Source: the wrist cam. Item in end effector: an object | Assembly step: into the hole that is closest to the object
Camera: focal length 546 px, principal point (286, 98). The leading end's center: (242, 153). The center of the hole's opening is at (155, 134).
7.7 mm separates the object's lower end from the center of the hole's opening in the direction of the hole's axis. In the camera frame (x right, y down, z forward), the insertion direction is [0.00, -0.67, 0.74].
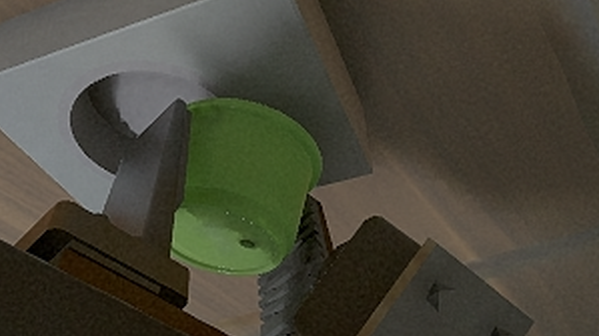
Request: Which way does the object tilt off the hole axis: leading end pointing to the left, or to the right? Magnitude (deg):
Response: 9.0 degrees right
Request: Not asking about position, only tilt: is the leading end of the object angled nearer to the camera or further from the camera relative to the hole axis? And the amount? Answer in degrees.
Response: 5.8 degrees nearer
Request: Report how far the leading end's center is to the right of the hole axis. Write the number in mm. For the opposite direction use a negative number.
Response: 27.6
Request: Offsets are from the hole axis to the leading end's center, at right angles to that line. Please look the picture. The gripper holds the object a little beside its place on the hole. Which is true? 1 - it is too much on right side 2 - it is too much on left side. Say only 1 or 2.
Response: 1
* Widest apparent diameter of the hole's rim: 170 px
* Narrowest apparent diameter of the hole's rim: 113 px
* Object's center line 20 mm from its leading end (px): (226, 207)
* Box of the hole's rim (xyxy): [70, 71, 238, 186]
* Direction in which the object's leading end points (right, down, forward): [0.17, -0.71, 0.68]
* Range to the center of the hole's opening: 18.0 cm
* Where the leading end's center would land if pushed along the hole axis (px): (243, 135)
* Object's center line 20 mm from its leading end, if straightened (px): (238, 206)
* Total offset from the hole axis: 28.1 mm
